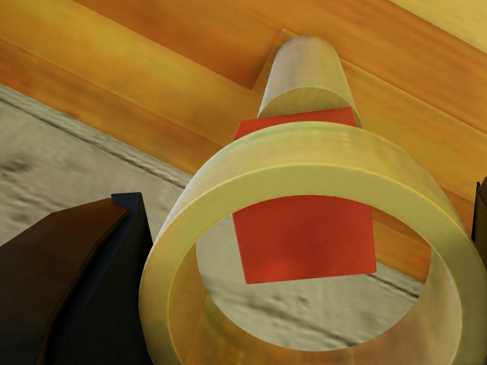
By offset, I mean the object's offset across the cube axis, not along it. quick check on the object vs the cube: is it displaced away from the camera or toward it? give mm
toward the camera, 12.2 mm
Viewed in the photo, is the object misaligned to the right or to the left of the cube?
Right
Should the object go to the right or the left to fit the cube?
It should go to the left.
